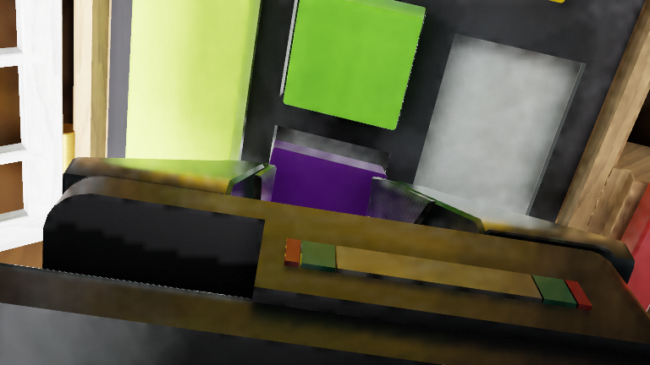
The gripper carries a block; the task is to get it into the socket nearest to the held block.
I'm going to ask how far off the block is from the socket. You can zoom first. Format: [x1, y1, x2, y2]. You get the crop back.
[200, 60, 460, 320]
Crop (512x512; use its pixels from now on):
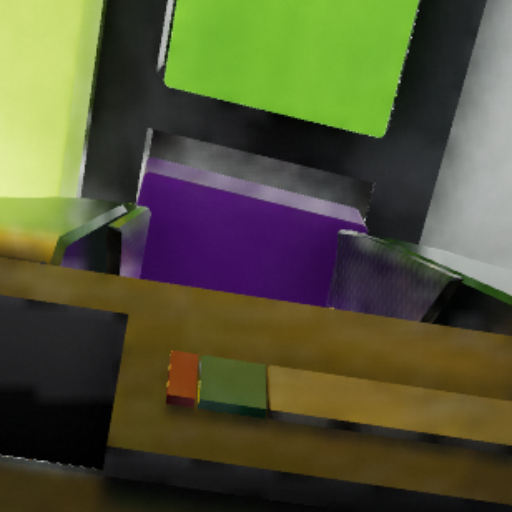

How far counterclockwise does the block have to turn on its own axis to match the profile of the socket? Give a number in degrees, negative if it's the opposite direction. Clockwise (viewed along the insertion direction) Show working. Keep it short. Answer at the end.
Across its leading end, its midline runs from [122, 258] to [331, 309]
Matched to the socket, that would run from [120, 264] to [332, 303]
So it's rolled about 3° clockwise
Final answer: 3

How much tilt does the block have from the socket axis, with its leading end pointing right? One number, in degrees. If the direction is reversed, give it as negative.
-6

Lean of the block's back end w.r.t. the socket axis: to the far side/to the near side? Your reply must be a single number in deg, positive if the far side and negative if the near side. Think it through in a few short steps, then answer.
If it were straight, the block would be seen about 32° from end-on
It's seen about 15° from end-on
Its back end leans 32 - 15 = 17° to the near side, so its leading end points to the far side
Final answer: -17

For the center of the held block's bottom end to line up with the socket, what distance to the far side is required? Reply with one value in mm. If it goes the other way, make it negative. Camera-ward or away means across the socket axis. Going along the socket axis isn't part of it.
0.4

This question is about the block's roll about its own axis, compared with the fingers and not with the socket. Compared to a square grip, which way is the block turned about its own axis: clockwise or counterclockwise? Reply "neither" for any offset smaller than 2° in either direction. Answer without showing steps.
Clockwise

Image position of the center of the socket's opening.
[240, 254]

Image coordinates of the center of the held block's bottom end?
[227, 284]

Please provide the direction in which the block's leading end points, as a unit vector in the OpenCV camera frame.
[-0.03, -0.23, 0.97]

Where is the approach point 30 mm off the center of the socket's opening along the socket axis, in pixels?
[192, 380]

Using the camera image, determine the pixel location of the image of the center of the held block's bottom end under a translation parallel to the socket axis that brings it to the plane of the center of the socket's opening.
[239, 251]

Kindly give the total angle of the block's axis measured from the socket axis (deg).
19°
